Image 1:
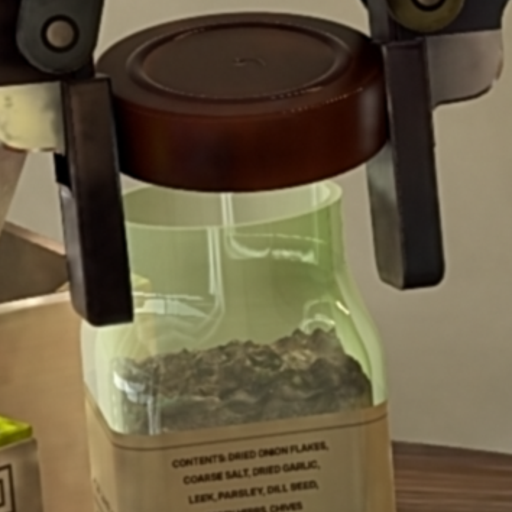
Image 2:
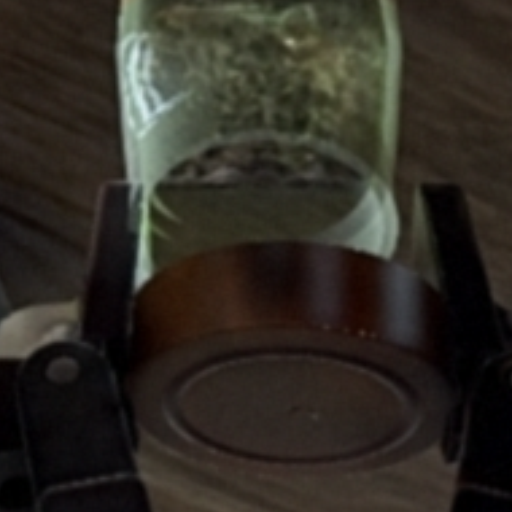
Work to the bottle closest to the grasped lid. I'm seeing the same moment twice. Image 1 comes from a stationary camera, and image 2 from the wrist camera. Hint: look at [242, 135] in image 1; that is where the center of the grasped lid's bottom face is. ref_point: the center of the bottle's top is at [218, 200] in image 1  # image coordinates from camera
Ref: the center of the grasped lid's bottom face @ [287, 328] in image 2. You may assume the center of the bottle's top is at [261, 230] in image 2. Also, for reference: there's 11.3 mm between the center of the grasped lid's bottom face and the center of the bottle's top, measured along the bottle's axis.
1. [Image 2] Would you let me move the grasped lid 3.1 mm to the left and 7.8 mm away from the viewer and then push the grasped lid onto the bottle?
No. That move goes the wrong way. Swing the grasped lid's back end 10 deg toward the viewer, pivoting on its leading end. Shift the grasped lid 3.1 mm to the left and 7.8 mm toward the viewer. Then slide it straight on.
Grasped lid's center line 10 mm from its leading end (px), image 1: [239, 75]
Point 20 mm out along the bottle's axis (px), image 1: [208, 73]
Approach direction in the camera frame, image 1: [0.07, 0.98, 0.20]
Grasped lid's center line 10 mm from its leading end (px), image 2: [289, 395]
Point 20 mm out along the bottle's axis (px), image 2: [264, 341]
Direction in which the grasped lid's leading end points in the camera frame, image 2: [0.08, -0.73, 0.68]
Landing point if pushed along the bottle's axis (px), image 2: [284, 267]
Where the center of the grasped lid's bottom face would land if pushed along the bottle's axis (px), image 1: [248, 207]
